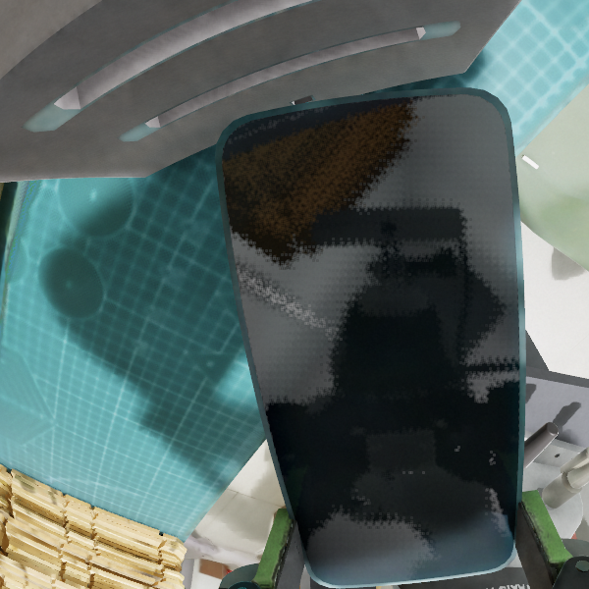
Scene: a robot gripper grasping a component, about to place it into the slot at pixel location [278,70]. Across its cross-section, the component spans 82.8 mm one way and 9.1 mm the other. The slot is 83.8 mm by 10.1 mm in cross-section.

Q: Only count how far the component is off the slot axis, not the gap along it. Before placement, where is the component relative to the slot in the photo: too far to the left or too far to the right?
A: It's too far to the right.

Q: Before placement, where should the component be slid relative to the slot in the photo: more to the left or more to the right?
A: It should be slid more to the left.

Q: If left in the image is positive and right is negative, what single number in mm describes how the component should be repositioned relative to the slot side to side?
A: +18.7 mm

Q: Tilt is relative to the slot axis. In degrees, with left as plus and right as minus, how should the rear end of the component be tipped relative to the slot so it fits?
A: -9.2°

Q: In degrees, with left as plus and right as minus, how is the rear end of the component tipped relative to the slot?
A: +9.2°

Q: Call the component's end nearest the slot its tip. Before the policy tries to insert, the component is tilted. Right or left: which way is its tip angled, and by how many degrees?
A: Right, 9.2 degrees

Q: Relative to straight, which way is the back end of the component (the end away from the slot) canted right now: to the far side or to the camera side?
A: Camera side

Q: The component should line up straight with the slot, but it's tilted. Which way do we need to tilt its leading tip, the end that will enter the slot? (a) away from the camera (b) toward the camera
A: b

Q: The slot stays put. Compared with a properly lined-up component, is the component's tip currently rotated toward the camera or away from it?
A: The tip is rotated 3.2° away from the camera.
